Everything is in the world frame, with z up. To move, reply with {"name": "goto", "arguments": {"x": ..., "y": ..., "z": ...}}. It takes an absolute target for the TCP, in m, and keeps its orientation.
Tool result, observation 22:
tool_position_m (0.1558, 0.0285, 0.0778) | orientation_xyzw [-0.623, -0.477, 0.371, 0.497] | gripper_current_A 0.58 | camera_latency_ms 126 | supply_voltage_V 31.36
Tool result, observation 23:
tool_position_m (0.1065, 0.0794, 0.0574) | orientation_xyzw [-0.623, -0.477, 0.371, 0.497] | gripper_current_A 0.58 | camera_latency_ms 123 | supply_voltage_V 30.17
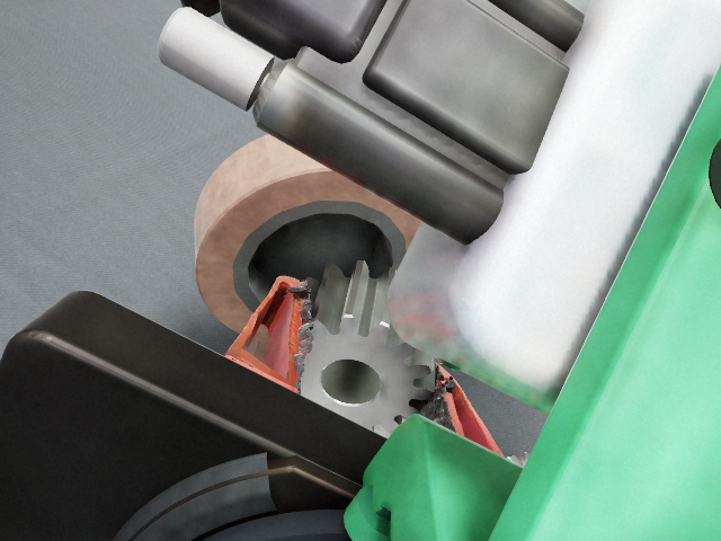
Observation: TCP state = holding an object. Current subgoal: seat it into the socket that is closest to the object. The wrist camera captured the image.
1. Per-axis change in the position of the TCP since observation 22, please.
(-0.0493, 0.0509, -0.0204)
